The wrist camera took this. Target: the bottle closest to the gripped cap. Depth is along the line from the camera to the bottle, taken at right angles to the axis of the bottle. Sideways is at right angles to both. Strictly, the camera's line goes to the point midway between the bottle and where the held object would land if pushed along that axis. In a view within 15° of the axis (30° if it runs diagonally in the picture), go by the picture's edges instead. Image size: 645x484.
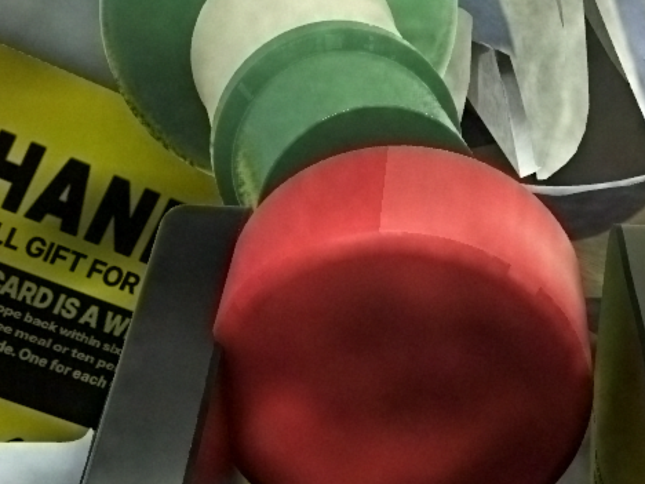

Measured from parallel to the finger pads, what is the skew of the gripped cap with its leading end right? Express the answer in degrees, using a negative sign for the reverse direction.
1
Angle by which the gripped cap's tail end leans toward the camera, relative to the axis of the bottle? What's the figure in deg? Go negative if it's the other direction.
-1
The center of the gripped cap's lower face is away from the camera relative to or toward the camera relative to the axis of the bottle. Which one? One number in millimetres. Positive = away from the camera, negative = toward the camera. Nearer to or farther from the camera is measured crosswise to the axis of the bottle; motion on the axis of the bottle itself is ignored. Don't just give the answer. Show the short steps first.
Leading end at [405, 300], bottle at [373, 219]
Gap along the axis ≈ 24.0 mm
Pushed straight on, it lands at [347, 190]
Its miss has a component of 38.2 px toward the camera
Scale that way ≈ 10.55 px/mm
Offset = 38.2 / 10.55 = 3.6 mm
Answer: -3.6
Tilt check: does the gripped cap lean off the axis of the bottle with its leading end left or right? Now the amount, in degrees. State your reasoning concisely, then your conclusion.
Leading end at [405, 300]
10 mm back along its center line: [400, 377]
If it were straight, that would be at [436, 358]
The difference has a component of 40.8 px left
At about 14.67 px/mm, that's 40.8 / 14.67 = 2.8 mm
Its tail end leans asin(2.8 / 10) = 16° that way, so its leading end points right
Answer: right, 16 degrees
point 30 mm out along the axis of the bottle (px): [454, 369]
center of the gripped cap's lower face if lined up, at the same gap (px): [435, 333]
